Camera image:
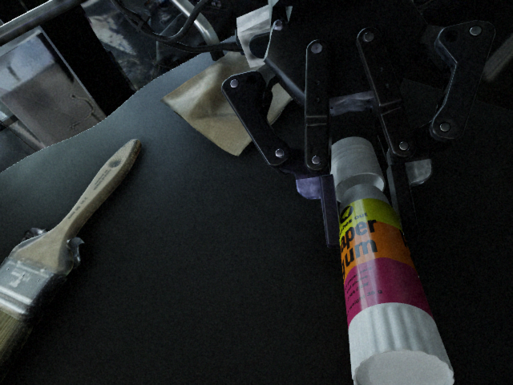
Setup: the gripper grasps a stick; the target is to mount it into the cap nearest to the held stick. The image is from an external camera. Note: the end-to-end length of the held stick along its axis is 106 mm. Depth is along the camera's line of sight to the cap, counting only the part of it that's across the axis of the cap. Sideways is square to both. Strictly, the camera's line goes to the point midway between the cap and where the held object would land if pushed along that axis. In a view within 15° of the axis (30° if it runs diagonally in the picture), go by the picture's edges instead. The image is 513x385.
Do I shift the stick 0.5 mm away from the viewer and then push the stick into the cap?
No. Tilt the stick's tail end 2° to the right and 23° away from the viewer, pivoting on its leading end. Then make that move, and guide it straight in.
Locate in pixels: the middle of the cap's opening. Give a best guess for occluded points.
(359,189)
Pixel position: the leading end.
(362,202)
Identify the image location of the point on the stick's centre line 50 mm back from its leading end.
(375,260)
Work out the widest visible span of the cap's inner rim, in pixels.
50 px
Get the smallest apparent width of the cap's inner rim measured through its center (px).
29 px
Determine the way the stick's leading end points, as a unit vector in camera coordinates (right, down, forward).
[0.14, -0.50, 0.85]
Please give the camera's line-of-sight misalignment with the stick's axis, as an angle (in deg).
32°
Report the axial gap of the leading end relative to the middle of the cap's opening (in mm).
9.6 mm
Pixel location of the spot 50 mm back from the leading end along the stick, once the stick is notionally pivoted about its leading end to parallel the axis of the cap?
(386,284)
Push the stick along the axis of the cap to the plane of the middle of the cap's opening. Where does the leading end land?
(358,189)
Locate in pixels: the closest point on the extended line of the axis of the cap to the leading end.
(363,202)
